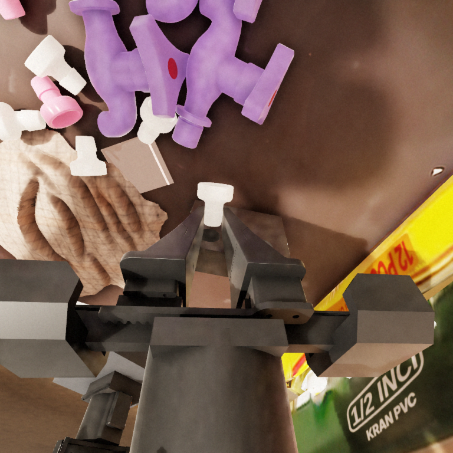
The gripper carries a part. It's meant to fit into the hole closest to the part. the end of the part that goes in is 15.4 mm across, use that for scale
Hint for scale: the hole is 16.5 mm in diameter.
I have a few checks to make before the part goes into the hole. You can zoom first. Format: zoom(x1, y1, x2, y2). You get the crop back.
zoom(170, 170, 270, 270)
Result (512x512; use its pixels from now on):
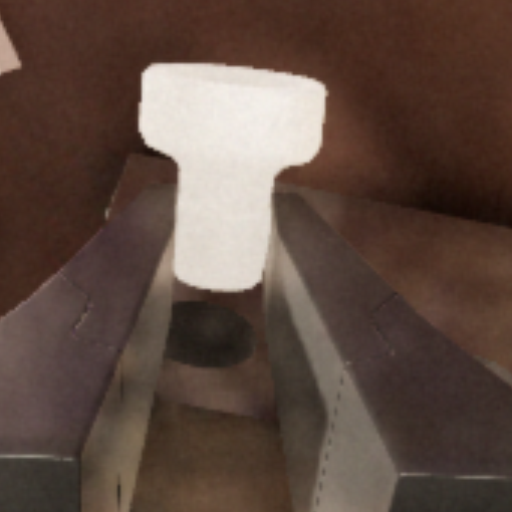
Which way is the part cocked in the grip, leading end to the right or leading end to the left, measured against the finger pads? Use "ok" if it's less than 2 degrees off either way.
ok
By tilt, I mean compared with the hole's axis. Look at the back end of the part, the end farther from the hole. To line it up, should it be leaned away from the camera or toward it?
Toward it
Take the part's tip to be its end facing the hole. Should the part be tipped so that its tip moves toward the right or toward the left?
Its tip should move toward the left.
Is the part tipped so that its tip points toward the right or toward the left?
Its tip points toward the right.
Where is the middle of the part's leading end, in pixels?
(217, 279)
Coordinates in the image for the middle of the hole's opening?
(201, 333)
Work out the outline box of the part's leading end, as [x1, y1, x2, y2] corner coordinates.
[173, 267, 261, 291]
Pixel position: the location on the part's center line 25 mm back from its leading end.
(233, 100)
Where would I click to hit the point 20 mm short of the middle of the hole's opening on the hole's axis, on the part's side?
(222, 213)
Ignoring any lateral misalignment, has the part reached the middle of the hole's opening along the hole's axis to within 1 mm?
no
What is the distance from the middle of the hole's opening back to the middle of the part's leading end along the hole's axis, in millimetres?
9.4 mm
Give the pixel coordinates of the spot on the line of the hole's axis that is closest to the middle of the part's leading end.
(211, 278)
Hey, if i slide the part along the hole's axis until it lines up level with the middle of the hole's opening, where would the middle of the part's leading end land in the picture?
(207, 333)
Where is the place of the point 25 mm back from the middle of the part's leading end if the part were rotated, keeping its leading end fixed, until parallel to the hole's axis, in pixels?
(247, 118)
